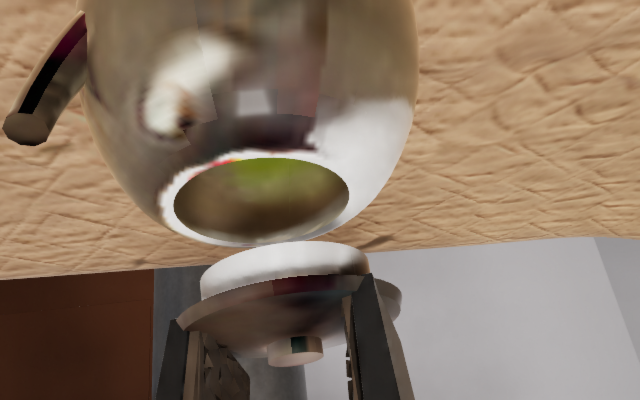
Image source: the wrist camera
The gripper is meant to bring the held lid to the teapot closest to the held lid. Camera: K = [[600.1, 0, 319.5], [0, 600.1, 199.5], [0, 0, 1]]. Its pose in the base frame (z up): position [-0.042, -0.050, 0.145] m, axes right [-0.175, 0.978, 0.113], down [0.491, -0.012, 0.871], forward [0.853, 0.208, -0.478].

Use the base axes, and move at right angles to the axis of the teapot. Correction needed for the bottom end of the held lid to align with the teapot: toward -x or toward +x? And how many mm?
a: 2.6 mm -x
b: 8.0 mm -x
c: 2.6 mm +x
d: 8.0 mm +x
c
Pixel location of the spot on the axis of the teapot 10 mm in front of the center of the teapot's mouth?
(266, 245)
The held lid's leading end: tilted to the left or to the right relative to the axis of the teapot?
Left
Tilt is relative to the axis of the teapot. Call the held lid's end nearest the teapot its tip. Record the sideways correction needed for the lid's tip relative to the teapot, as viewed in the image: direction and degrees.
Right, 2°
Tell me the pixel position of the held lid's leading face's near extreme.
(284, 242)
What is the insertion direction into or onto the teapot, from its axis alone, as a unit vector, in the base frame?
[0.00, 0.00, -1.00]
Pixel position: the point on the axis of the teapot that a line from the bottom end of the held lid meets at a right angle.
(268, 281)
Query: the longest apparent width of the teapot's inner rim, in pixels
175 px
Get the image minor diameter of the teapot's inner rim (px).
85 px
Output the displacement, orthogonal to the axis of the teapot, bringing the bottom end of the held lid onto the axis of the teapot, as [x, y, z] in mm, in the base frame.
[2.6, -3.2, 0.0]
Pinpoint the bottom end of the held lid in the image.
(285, 276)
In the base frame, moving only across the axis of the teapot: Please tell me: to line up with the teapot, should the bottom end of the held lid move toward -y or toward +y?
-y
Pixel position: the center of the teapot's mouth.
(263, 205)
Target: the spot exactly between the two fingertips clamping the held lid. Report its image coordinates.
(291, 336)
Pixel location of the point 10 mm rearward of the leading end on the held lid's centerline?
(291, 322)
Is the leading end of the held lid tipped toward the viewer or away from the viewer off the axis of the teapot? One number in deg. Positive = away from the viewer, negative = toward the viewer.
-1
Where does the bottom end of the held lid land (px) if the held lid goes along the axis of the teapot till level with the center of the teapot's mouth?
(278, 199)
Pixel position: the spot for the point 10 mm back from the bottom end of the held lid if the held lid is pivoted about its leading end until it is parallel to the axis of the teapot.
(289, 322)
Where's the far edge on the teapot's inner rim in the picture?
(267, 242)
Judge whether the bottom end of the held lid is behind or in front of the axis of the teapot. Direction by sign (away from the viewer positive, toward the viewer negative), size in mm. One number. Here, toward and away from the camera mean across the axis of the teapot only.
-2.1
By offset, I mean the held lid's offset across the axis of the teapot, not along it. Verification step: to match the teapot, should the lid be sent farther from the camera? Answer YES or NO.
YES
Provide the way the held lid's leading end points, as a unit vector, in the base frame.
[-0.02, -0.04, -1.00]
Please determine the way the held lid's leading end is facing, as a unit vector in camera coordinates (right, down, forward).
[-0.15, -0.88, 0.45]
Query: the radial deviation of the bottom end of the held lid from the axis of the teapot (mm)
4.2 mm
